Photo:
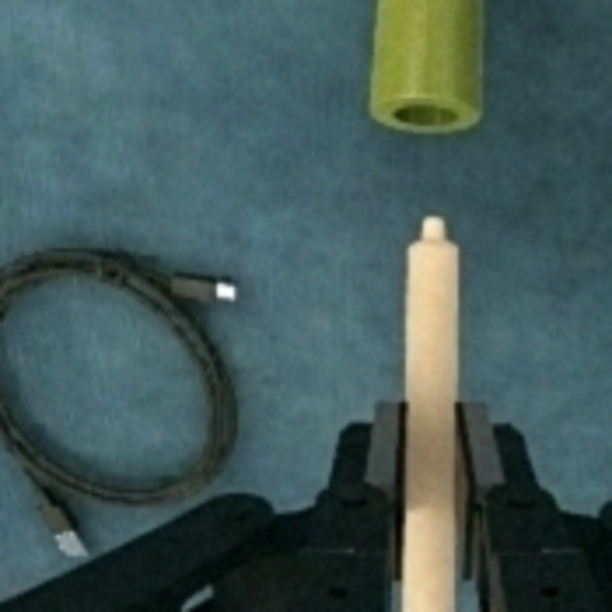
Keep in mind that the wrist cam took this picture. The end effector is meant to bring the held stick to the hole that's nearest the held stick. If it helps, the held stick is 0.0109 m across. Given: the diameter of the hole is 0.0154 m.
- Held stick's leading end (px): [434, 218]
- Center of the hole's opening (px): [425, 116]
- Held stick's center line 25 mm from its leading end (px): [432, 330]
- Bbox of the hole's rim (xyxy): [392, 105, 457, 125]
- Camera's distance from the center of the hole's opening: 18.4 cm
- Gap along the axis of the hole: 26 mm
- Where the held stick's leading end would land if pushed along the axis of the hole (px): [438, 109]

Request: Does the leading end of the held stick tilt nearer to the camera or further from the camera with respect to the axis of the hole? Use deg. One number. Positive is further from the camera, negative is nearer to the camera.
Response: 0

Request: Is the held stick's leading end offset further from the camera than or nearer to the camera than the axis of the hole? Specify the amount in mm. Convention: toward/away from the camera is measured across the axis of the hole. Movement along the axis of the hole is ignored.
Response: Hard to tell from this view: probably between 13 mm nearer and 1 mm nearer. A closer look or another angle would help.

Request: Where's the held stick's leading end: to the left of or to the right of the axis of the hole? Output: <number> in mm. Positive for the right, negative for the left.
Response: 3

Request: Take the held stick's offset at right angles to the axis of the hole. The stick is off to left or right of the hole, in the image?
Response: Right
